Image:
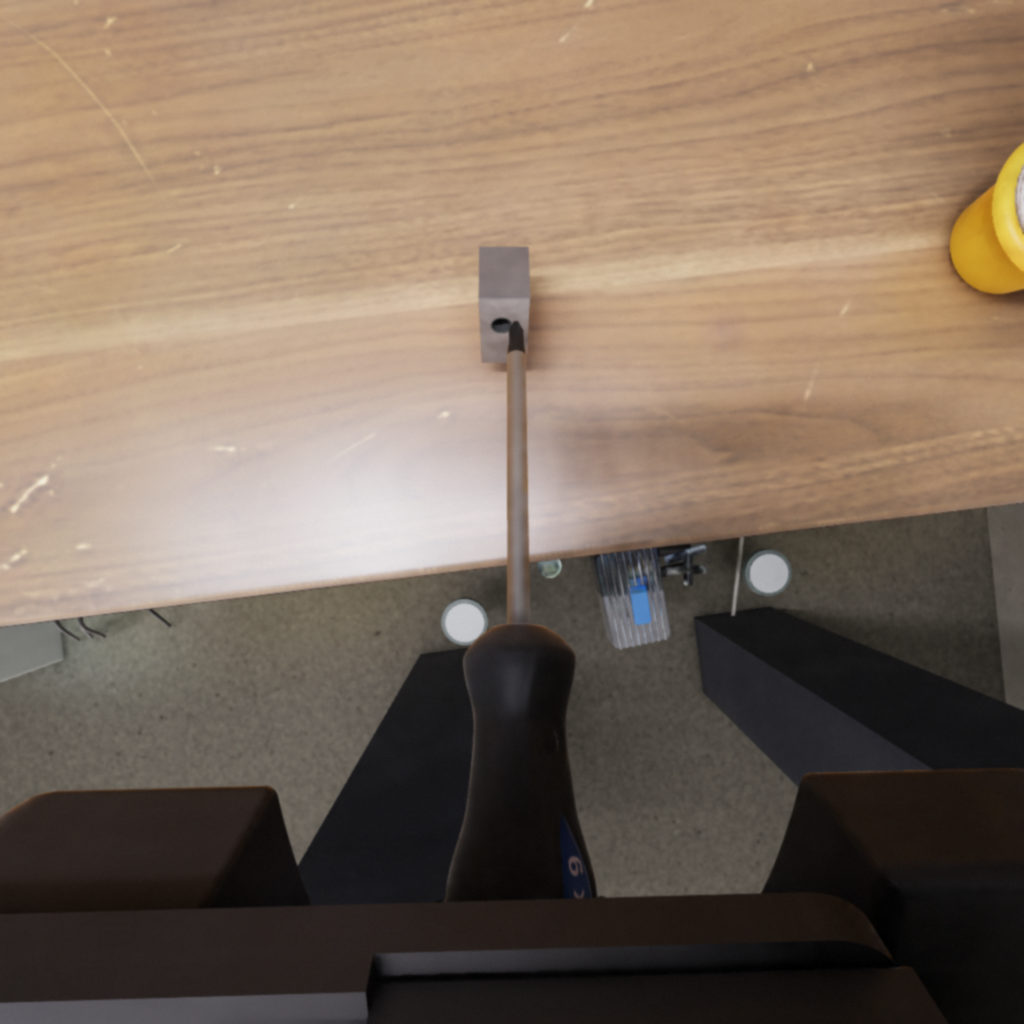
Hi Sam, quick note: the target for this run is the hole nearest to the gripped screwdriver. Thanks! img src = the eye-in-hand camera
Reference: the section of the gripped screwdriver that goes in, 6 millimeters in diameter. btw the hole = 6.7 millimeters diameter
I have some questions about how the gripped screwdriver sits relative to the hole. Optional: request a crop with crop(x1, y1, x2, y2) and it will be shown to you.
crop(470, 270, 590, 390)
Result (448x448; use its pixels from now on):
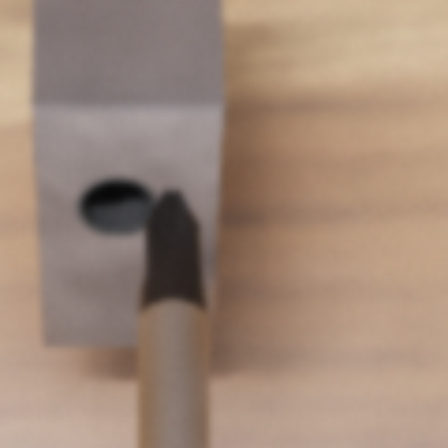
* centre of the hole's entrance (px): (117, 207)
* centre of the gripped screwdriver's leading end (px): (172, 194)
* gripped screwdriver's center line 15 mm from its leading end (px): (172, 332)
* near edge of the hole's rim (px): (117, 181)
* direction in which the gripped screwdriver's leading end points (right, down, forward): [0.00, -0.91, 0.41]
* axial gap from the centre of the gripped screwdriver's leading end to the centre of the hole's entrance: 0.005 m
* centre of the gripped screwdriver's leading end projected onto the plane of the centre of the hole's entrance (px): (171, 148)
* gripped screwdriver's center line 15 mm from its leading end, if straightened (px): (174, 330)
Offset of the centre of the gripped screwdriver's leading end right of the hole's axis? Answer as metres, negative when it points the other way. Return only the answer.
0.005
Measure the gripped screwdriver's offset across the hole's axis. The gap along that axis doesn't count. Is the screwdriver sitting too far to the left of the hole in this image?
No
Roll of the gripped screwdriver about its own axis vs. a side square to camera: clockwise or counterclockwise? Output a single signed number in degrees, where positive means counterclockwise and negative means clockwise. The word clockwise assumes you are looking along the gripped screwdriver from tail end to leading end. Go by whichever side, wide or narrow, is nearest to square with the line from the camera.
-1
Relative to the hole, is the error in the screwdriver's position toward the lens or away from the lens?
Toward the lens
